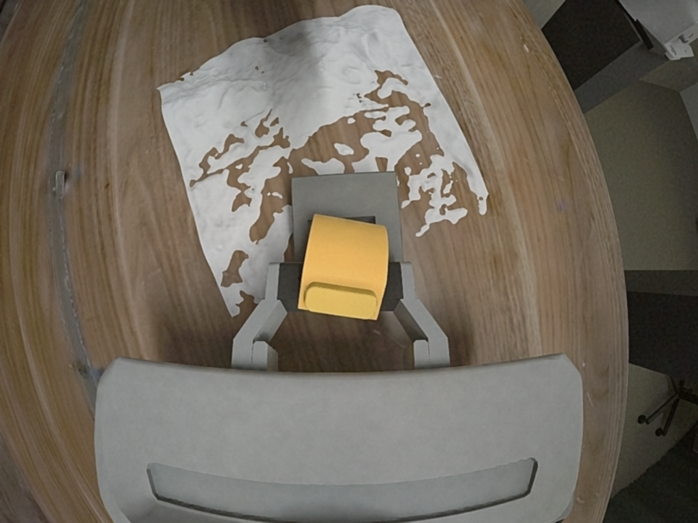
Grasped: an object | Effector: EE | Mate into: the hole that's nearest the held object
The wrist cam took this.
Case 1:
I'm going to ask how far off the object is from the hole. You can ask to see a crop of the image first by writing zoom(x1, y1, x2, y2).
zoom(260, 200, 410, 350)
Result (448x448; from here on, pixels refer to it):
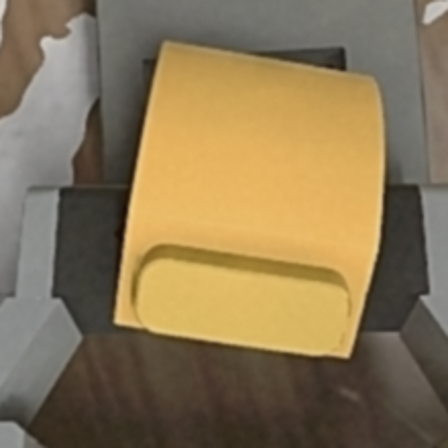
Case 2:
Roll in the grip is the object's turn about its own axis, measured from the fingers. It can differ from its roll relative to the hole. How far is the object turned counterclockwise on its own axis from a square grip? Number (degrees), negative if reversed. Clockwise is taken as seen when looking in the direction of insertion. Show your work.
Across its lower end, its midline runs from (147, 139) to (351, 172)
Square in the fingers, that would run from (146, 156) to (353, 155)
So it's rolled about 10° clockwise
=> -10
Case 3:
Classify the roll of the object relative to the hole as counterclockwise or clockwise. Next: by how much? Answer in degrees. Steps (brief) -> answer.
Across its lower end, its midline runs from (147, 139) to (351, 172)
Matched to the hole, that would run from (147, 162) to (353, 149)
So it's rolled about 14° clockwise
=> Clockwise, 14°
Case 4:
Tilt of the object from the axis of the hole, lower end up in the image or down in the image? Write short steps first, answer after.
Lower end at (250, 156)
30 mm back along its center line: (254, 240)
If it were straight, that would be at (251, 144)
The difference has a component of 96.4 px down in the image
At about 8.23 px/mm, that's 96.4 / 8.23 = 11.7 mm
Its top leans asin(11.7 / 30) = 23° that way, so its lower end points up in the image
=> Up
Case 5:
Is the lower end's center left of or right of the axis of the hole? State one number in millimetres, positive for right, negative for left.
0.0
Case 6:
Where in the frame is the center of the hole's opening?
(250, 153)
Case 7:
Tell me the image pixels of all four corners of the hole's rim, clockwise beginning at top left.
(142, 59), (344, 46), (359, 248), (154, 261)
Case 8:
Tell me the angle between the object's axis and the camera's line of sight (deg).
20°
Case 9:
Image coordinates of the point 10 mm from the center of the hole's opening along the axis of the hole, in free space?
(250, 150)
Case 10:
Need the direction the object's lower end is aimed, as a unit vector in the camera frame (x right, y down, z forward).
[-0.03, -0.37, 0.93]
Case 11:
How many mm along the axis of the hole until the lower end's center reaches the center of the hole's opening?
Unclear when looking along the axis: probably 0 to 14 mm. A look from the side would help.
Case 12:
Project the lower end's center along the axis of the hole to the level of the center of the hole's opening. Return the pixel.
(250, 158)
